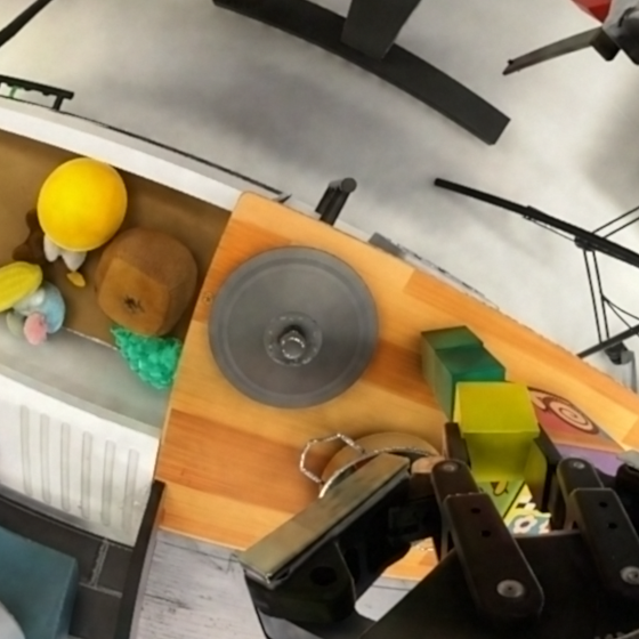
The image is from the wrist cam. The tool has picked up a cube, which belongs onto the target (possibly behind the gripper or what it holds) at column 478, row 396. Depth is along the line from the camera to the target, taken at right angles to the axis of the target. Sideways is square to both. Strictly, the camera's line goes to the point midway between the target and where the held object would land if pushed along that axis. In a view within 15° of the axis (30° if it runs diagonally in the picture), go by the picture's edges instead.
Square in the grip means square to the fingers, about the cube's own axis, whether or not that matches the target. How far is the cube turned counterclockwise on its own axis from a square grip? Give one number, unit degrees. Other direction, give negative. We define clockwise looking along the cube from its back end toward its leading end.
-1
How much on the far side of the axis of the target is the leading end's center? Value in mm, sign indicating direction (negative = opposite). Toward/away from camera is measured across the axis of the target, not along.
-13.4
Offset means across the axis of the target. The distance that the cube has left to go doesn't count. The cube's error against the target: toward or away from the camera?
Toward
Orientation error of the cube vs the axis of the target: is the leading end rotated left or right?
right
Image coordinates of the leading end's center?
(487, 408)
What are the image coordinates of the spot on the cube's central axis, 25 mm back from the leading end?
(495, 452)
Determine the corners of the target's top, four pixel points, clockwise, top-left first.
(451, 374), (507, 367), (502, 416), (450, 425)
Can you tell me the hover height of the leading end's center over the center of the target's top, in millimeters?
28.1 mm
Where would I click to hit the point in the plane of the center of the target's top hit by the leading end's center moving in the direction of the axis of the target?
(465, 379)
